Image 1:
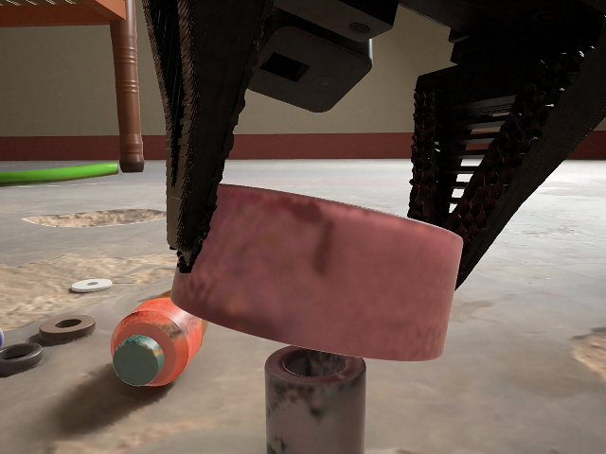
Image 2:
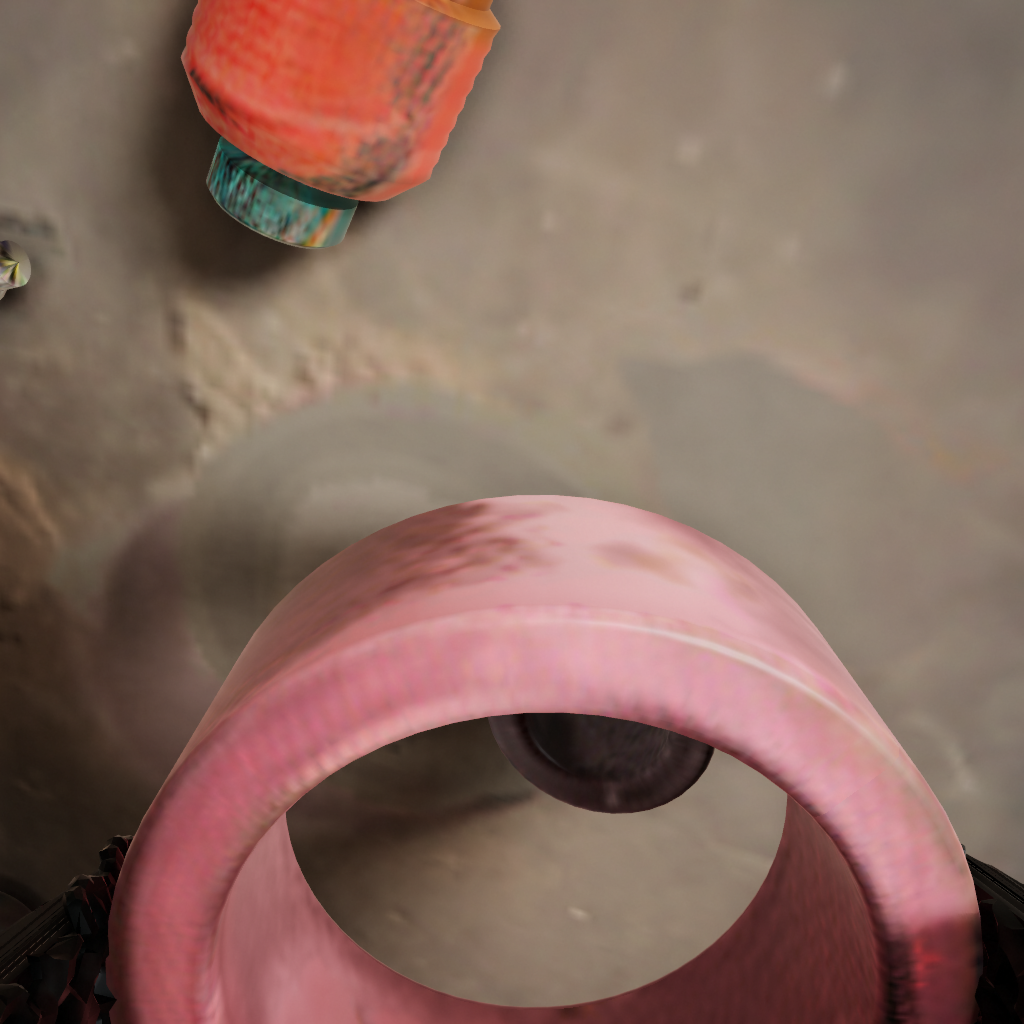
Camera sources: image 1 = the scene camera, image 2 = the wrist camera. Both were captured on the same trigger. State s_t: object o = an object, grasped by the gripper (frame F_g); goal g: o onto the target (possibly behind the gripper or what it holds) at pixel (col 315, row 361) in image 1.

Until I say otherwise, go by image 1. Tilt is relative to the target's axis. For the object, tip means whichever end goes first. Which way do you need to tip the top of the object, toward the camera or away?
toward
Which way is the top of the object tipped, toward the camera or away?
away
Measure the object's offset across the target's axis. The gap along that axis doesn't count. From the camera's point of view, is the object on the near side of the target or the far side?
The near side.
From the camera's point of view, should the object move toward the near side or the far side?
Toward the far side.
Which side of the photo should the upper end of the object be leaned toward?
The left.
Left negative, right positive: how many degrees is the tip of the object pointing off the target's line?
-11.7°
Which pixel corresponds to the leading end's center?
[305, 322]
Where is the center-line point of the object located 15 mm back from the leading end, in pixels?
[316, 266]
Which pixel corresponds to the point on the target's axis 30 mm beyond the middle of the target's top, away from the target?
[314, 254]
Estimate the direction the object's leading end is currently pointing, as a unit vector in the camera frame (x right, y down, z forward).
[-0.20, 0.98, -0.05]
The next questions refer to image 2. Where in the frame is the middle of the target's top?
[596, 721]
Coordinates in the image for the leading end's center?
[535, 803]
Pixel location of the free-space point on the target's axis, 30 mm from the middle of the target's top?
[530, 915]
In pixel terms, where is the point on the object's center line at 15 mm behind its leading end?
[539, 897]
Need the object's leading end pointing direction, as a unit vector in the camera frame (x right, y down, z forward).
[0.00, -0.30, 0.95]
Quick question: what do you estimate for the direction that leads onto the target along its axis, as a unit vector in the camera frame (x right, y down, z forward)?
[0.27, -0.39, 0.88]
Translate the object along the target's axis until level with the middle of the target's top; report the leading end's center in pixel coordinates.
[562, 733]
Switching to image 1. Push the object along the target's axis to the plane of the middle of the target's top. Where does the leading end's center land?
[305, 367]
